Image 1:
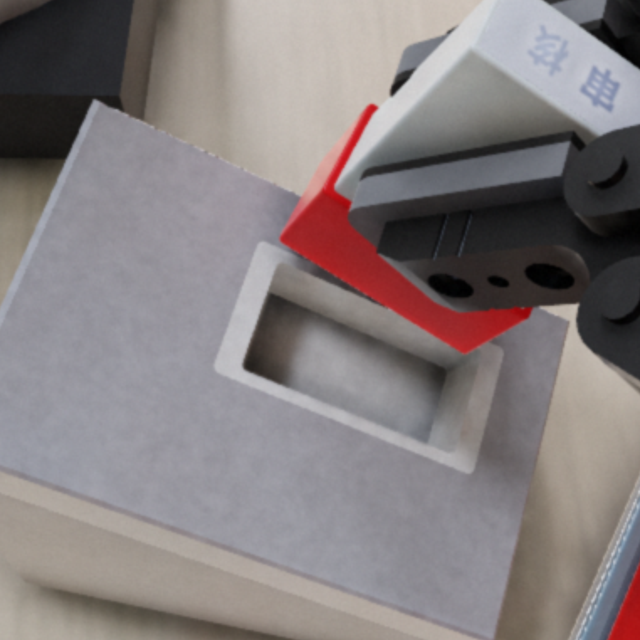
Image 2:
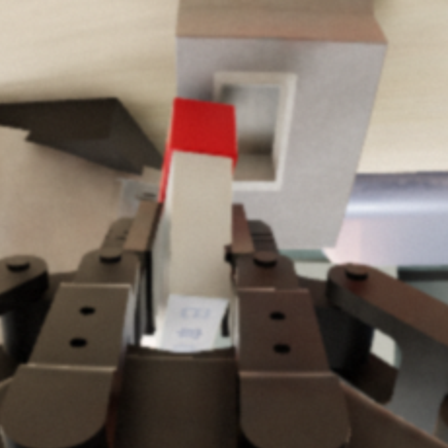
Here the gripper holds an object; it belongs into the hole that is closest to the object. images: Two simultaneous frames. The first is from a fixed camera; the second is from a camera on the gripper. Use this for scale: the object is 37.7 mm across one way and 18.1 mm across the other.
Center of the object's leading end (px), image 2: (195, 148)
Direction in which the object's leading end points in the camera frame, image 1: [-0.43, 0.27, 0.86]
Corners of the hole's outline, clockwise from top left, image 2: (220, 83), (288, 84), (275, 181), (216, 181)
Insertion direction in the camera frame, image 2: [0.00, -0.67, 0.74]
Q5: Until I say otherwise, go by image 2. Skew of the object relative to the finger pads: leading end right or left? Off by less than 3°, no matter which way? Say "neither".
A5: neither
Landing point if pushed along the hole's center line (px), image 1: (385, 265)
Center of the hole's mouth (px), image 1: (367, 359)
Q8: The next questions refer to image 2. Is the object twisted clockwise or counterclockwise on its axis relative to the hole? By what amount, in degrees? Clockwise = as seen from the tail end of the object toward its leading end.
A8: Clockwise, 9°
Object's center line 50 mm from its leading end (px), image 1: (538, 135)
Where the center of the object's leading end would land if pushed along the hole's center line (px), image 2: (195, 140)
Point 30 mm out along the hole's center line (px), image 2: (257, 205)
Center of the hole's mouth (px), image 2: (250, 136)
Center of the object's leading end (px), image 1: (394, 257)
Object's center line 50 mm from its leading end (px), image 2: (190, 282)
